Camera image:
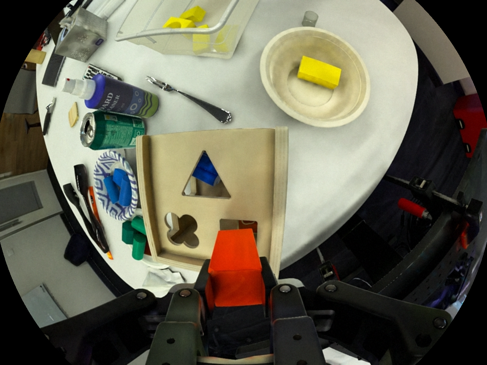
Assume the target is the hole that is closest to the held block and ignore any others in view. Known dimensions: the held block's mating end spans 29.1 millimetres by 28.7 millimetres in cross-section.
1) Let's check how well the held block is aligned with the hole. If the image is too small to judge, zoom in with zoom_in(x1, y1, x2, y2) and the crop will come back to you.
zoom_in(170, 190, 280, 300)
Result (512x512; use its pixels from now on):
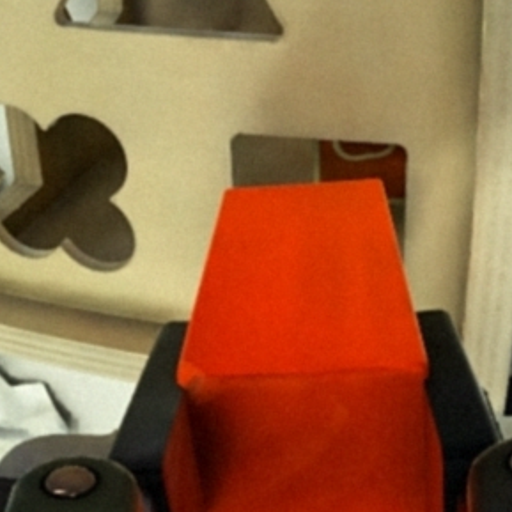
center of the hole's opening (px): x=318, y=218
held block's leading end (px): x=309, y=252
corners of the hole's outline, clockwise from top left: x=230, y=132, x=407, y=145, x=402, y=296, x=238, y=281
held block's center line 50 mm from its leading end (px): x=313, y=417
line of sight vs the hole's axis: 31°
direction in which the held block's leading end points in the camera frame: [-0.05, -0.10, 0.99]
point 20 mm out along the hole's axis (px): x=297, y=270
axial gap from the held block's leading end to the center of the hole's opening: 13 mm
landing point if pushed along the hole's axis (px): x=321, y=220

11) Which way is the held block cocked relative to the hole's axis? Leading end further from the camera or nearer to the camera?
further

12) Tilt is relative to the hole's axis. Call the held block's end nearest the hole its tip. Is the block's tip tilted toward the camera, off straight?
No.

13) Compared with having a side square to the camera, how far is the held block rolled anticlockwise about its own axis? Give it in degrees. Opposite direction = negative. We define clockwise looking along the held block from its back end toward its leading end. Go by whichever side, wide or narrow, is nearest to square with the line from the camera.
+4

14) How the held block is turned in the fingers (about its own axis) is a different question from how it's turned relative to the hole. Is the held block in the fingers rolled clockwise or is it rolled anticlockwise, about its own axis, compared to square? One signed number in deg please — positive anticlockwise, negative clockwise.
+1

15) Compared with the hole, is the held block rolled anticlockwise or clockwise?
anticlockwise

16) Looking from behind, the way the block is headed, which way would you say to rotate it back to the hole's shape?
Clockwise.
